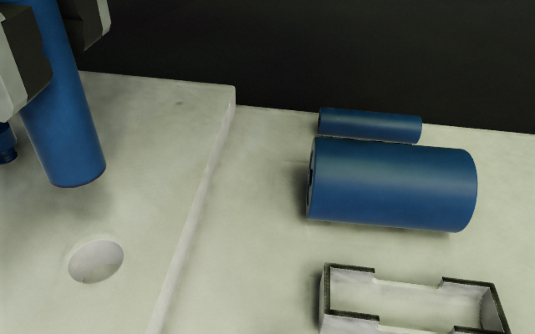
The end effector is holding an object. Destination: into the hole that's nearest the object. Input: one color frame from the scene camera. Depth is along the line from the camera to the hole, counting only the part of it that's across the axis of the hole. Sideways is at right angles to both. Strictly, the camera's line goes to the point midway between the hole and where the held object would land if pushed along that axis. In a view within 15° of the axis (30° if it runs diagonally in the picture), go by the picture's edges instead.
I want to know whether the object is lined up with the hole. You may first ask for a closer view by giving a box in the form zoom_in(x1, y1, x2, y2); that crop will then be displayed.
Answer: zoom_in(0, 50, 260, 310)
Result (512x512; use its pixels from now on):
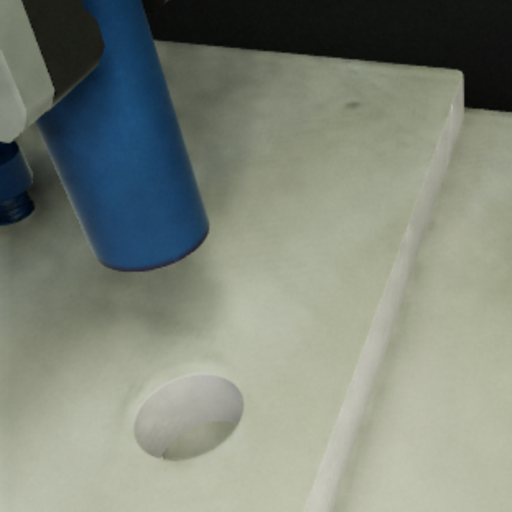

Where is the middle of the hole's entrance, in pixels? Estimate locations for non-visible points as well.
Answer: (189, 414)

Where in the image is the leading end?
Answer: (153, 237)

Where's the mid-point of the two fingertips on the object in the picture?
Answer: (79, 46)

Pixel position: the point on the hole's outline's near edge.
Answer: (203, 452)

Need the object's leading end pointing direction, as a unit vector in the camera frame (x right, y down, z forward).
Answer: [-0.02, 0.77, 0.64]

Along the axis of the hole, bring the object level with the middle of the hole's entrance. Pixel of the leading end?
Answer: (205, 381)

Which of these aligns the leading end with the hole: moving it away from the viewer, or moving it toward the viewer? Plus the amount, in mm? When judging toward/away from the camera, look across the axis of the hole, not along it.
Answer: toward, 5.5 mm

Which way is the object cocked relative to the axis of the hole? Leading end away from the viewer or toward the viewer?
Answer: toward

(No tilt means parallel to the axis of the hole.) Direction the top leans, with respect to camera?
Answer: Away from the camera.

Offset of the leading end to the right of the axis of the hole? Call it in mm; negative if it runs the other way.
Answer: 4.0

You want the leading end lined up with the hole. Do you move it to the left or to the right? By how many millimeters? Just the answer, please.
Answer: left, 4.0 mm

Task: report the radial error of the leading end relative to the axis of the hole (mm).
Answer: 6.8 mm
